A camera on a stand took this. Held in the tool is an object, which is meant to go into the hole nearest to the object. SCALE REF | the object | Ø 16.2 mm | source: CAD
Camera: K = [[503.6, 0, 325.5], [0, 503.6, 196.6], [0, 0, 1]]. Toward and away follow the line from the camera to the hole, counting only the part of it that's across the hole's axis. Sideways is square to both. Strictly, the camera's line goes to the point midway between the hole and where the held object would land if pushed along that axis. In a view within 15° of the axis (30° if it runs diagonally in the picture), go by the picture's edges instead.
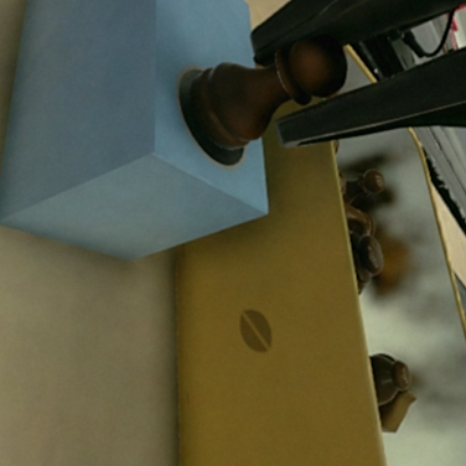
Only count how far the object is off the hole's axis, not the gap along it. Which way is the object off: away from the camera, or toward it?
toward
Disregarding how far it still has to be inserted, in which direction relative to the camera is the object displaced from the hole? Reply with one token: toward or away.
toward
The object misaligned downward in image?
No
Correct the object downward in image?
Yes
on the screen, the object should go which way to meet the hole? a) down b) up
a
